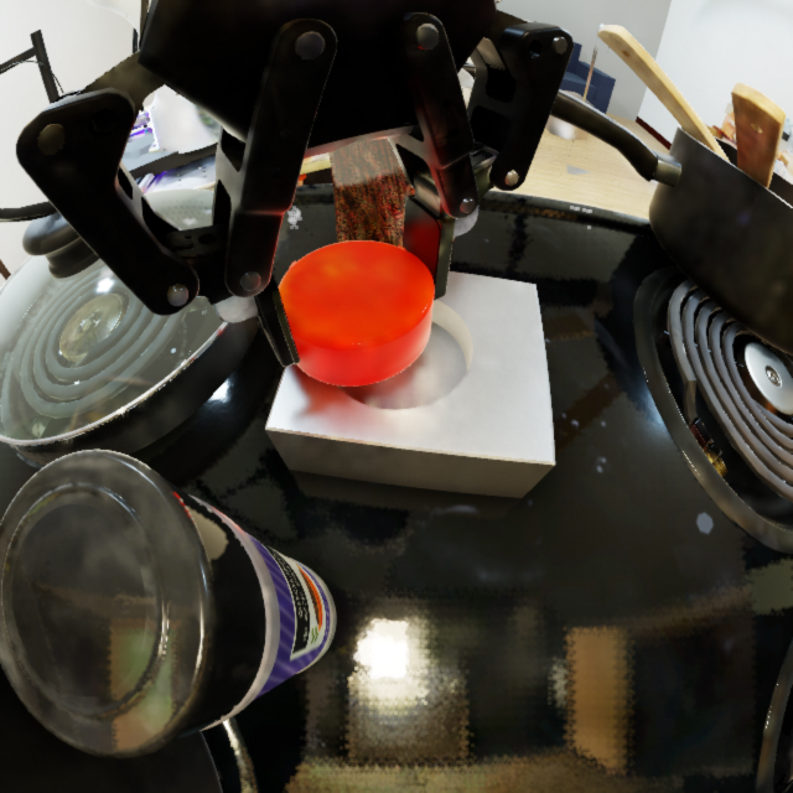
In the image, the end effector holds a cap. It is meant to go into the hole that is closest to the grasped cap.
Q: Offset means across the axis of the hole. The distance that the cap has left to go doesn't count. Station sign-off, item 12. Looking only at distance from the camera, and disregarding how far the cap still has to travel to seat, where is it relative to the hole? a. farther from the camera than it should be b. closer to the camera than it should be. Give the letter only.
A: a
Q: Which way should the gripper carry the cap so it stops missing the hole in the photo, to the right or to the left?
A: It should carry it to the right.
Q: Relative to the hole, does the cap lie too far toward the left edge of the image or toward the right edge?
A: It lies too far toward the left edge.
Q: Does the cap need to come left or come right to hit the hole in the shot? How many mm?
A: Right, 15 mm
